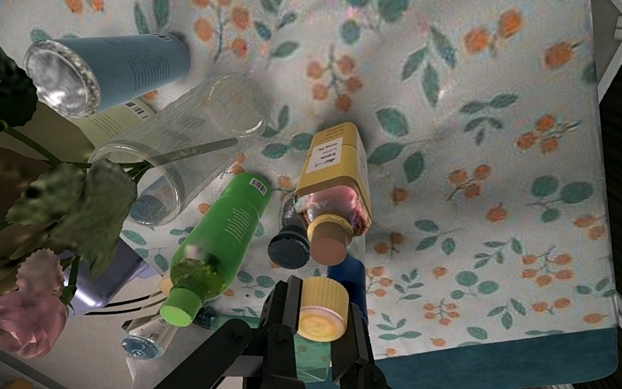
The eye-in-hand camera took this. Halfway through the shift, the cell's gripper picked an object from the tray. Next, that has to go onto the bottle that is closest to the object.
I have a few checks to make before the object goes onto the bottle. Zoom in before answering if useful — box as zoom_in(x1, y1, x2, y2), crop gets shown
zoom_in(250, 190, 410, 350)
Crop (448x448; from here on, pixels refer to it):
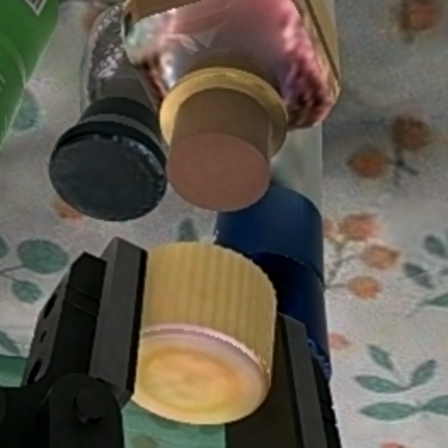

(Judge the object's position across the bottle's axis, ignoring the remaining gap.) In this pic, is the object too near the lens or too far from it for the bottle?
Too near

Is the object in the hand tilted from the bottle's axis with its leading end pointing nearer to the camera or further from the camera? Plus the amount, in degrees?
Nearer, 0.4°

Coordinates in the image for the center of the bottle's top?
(217, 173)

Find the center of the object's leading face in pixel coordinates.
(200, 293)

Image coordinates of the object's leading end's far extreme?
(195, 339)

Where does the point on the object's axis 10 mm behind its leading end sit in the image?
(194, 335)

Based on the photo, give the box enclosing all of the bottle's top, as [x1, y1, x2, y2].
[165, 133, 270, 211]

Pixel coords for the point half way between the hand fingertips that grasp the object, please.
(185, 331)

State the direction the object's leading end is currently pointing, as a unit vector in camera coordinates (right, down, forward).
[0.16, -0.53, 0.83]

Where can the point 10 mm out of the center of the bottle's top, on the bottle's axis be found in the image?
(213, 203)

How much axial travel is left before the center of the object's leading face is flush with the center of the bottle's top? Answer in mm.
38.6 mm

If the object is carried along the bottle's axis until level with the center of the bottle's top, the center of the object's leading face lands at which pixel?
(217, 163)
